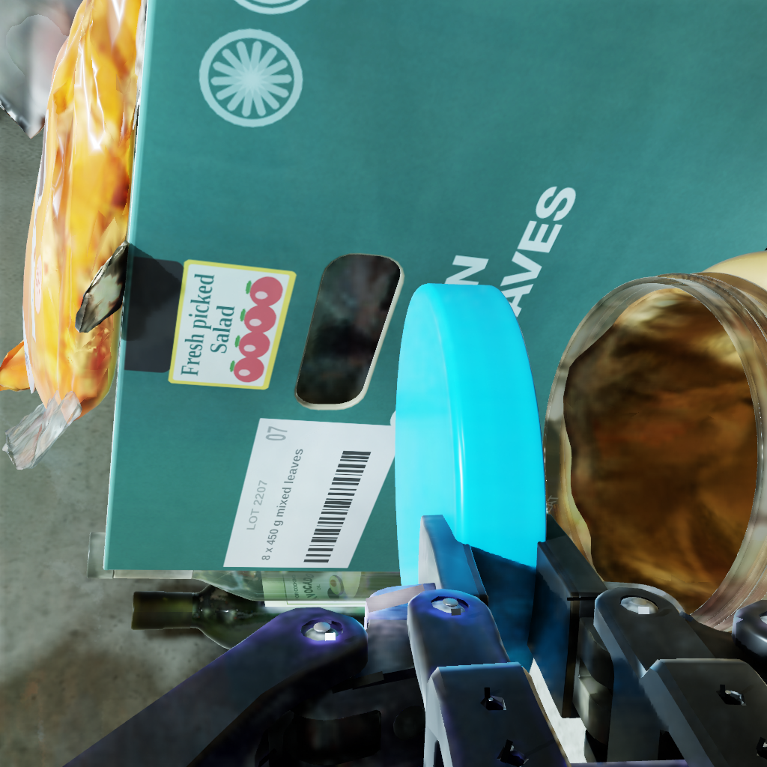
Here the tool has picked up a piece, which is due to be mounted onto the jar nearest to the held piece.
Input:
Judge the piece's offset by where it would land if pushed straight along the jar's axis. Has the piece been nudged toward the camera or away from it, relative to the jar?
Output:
Away from it

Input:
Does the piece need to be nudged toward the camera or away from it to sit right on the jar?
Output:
Toward it

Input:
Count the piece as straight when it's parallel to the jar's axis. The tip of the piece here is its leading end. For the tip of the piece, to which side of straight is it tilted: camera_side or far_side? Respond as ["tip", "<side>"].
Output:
["tip", "camera_side"]

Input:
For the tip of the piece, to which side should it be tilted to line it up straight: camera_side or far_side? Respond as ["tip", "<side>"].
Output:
["tip", "far_side"]

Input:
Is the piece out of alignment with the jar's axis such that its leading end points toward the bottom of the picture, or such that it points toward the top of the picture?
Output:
up

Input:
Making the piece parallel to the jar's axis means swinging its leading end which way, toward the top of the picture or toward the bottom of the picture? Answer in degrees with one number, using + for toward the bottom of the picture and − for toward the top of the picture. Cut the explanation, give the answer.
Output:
4

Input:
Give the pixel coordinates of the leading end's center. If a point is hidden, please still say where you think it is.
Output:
(486, 487)

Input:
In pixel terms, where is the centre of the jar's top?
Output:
(629, 452)

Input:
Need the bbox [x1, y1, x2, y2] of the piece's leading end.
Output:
[449, 286, 547, 701]

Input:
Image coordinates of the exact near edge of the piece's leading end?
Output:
(546, 500)

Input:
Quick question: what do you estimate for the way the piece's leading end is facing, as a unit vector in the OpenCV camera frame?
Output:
[0.99, -0.01, 0.10]

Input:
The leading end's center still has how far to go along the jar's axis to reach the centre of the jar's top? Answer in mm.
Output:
33.5 mm

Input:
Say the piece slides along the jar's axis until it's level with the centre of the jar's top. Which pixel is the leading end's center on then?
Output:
(612, 492)
